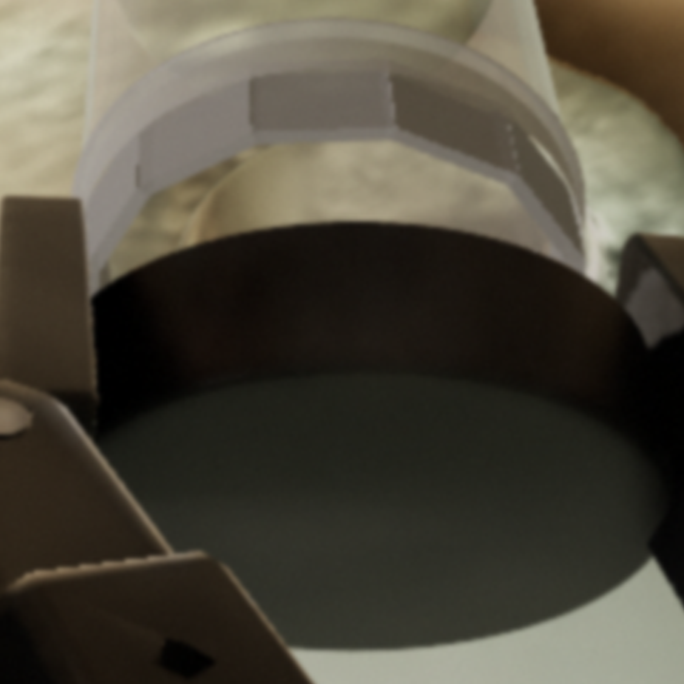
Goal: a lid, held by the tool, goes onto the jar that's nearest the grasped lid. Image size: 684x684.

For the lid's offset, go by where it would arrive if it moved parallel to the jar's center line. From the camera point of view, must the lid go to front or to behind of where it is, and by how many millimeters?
To front, 1 mm
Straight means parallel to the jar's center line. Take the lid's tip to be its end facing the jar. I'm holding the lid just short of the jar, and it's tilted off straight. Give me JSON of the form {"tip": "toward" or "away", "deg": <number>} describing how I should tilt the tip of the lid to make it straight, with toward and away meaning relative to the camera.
{"tip": "away", "deg": 11}
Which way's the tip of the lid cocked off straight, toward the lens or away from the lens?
Toward
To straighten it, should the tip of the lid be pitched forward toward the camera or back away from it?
The tip should be pitched back away from the camera.
